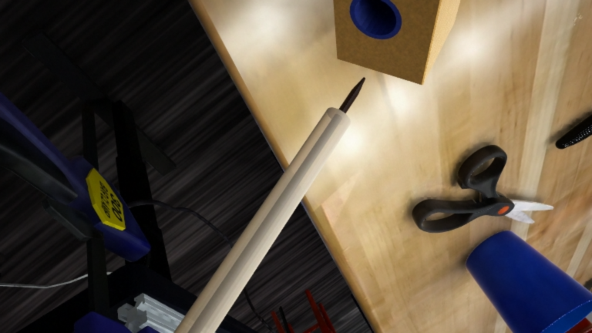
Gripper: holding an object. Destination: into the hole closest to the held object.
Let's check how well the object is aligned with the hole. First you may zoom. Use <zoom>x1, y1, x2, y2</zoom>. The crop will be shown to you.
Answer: <zoom>290, 0, 480, 190</zoom>
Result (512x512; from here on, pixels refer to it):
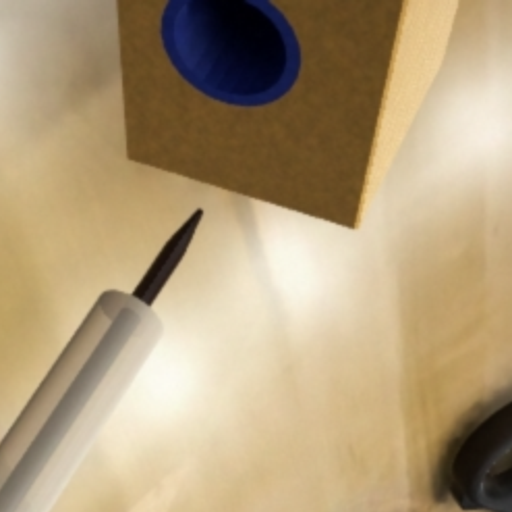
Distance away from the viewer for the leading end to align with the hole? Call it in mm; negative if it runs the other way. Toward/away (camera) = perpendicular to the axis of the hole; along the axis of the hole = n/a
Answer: -8.6
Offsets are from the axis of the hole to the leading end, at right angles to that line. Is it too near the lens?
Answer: No
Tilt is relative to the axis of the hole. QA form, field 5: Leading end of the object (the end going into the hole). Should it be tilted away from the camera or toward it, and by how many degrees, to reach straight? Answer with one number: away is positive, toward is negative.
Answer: 2.2°
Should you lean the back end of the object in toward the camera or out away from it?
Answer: toward
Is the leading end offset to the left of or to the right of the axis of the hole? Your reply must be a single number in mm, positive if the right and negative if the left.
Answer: 6.8
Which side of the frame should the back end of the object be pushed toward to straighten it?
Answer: Right
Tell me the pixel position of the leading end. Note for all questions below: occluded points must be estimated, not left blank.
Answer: (200, 211)
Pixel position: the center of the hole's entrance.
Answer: (228, 46)
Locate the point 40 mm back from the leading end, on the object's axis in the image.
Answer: (14, 488)
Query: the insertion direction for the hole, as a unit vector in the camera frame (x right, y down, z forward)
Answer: [0.48, -0.80, 0.35]
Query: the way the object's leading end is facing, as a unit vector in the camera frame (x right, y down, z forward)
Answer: [0.53, -0.78, 0.31]
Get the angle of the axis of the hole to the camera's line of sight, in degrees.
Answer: 46.1°
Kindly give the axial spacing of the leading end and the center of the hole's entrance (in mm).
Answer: 14.5 mm
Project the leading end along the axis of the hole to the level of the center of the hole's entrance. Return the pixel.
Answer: (251, 123)
